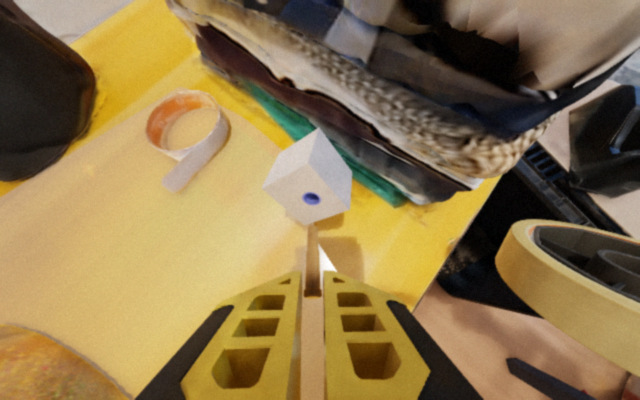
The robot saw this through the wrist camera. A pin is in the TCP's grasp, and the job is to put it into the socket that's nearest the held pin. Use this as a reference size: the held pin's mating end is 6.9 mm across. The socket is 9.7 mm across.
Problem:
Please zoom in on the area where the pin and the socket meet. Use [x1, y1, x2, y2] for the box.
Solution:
[260, 170, 390, 300]
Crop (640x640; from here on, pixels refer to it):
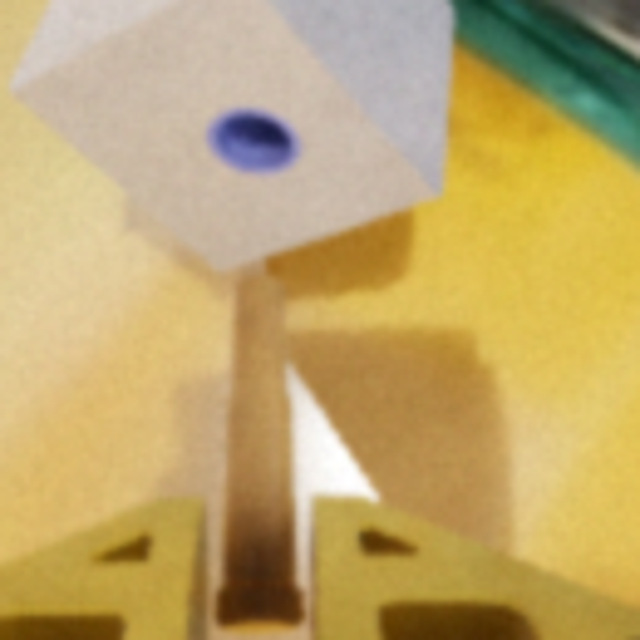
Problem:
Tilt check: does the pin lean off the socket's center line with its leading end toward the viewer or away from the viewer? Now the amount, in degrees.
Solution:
toward, 8°
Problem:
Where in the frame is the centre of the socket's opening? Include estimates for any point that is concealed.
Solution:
(253, 142)
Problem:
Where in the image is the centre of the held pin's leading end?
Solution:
(259, 282)
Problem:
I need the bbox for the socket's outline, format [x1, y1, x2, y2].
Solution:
[215, 114, 292, 168]
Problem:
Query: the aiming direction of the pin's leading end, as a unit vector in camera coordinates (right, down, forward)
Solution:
[-0.02, -0.84, 0.55]
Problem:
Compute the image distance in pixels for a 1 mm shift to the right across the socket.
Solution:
7.9
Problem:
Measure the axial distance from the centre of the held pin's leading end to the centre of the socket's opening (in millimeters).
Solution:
20.8 mm
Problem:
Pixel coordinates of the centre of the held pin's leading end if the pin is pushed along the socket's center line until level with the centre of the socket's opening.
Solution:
(287, 147)
